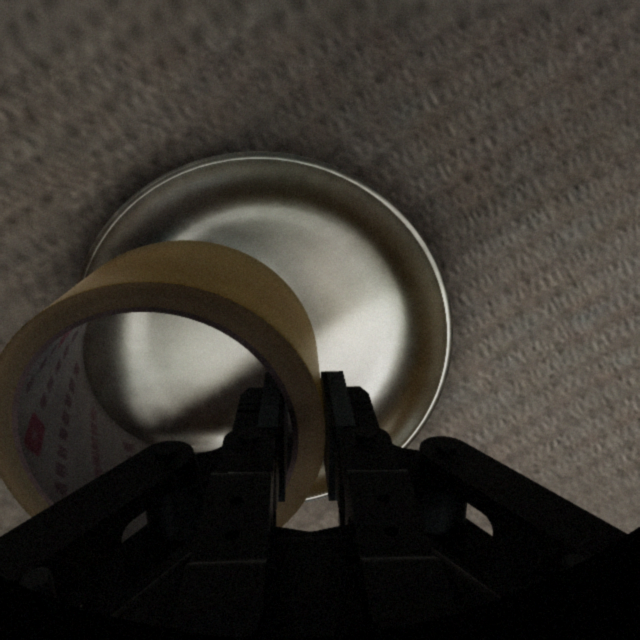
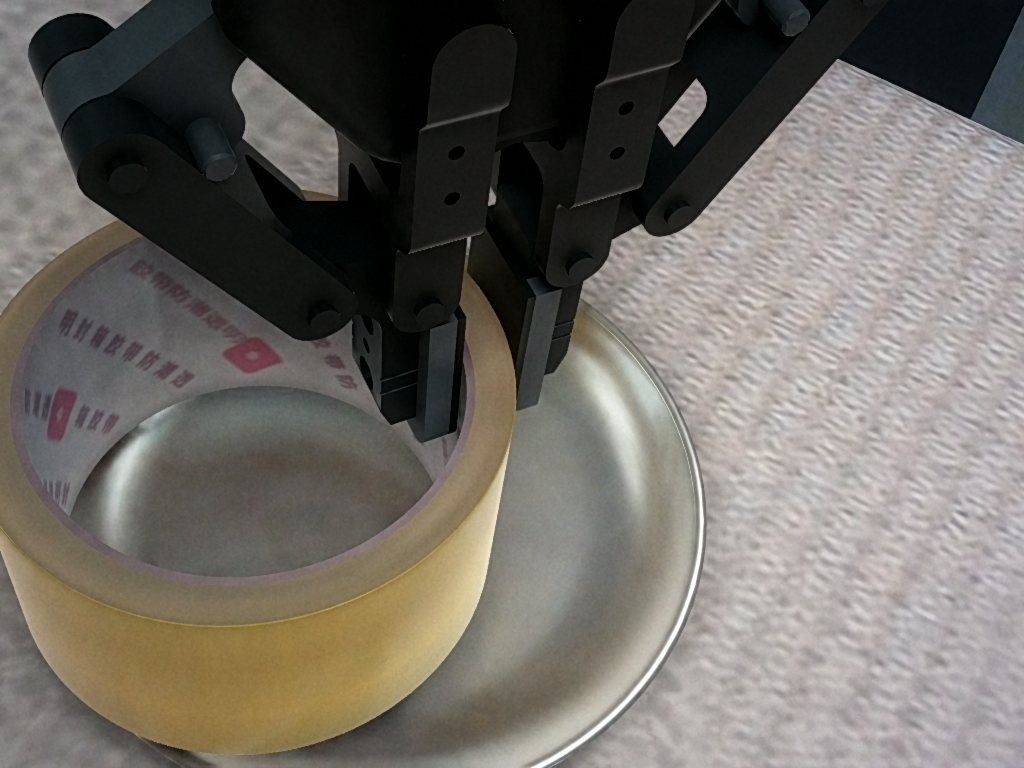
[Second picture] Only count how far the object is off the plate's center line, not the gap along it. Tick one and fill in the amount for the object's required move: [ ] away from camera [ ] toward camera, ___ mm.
Away from camera, 12.2 mm
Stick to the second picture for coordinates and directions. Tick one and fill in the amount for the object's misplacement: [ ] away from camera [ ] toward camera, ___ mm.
Toward camera, 12.2 mm
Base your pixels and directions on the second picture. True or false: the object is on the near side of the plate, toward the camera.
True
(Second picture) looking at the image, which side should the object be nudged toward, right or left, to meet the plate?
right
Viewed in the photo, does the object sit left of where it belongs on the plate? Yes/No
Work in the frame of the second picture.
Yes
